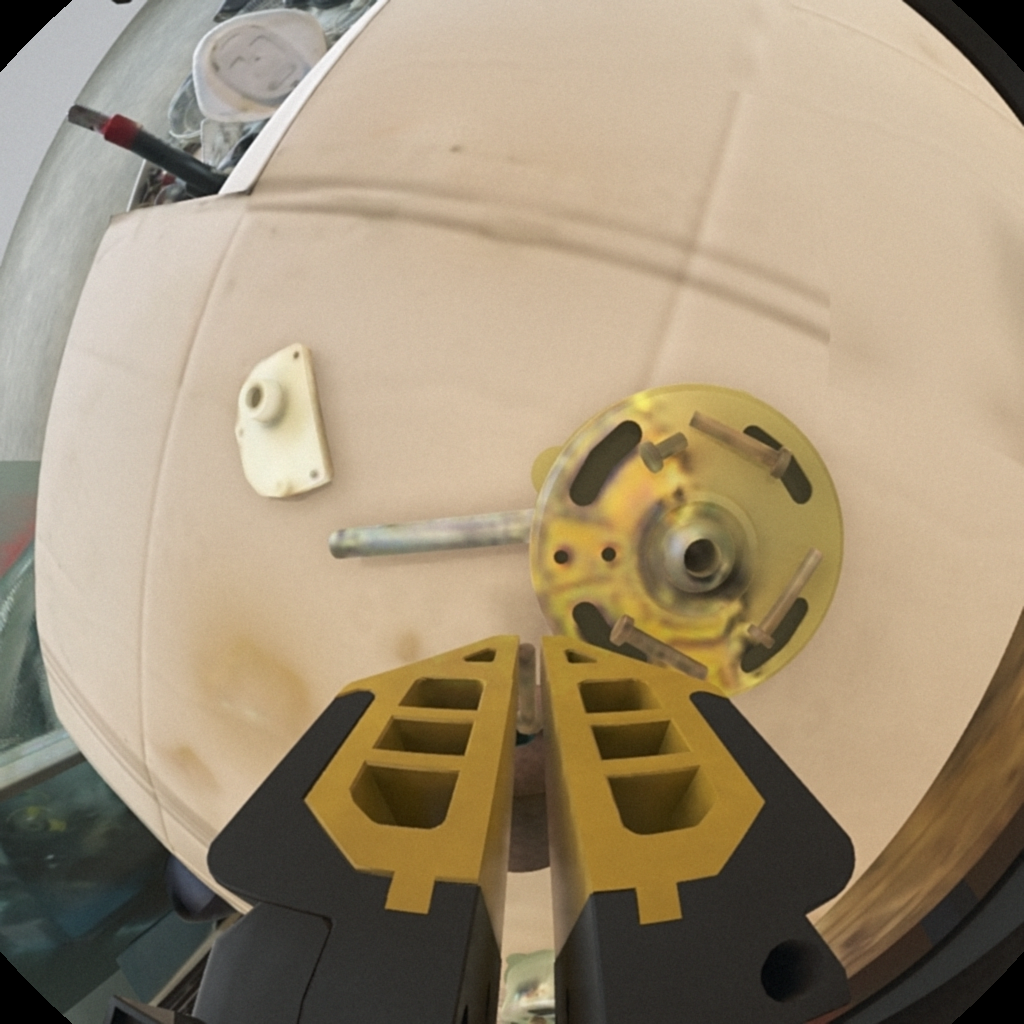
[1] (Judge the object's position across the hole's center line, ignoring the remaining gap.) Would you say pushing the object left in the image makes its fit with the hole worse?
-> No

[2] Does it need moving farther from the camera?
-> No.

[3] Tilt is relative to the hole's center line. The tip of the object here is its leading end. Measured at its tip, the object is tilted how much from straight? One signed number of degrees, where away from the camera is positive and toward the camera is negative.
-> +6°

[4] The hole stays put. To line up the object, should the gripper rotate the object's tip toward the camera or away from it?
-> Rotate the tip 6° toward the camera.

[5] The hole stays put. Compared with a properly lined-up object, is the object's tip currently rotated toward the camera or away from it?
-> The tip is rotated 6° away from the camera.
